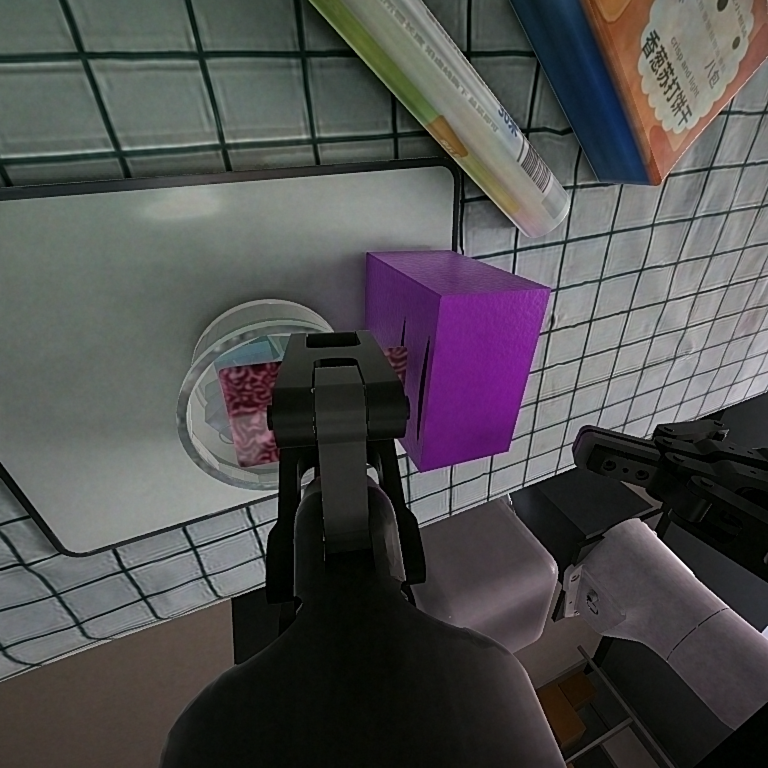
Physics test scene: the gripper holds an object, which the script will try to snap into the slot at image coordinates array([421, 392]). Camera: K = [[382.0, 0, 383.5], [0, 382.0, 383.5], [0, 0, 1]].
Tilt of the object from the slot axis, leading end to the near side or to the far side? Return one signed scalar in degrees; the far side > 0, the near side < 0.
-4
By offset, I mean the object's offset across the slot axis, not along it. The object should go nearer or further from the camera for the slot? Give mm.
Nearer, 9.9 mm.
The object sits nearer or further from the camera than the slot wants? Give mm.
Further, 9.9 mm.
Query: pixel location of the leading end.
[404, 394]
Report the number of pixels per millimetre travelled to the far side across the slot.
0.8
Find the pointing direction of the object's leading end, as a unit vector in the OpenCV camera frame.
[0.95, -0.13, 0.27]
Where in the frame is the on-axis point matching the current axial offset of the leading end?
[412, 394]
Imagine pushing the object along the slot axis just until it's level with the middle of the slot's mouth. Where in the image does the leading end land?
[413, 392]
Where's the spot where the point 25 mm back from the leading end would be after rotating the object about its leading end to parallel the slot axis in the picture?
[359, 401]
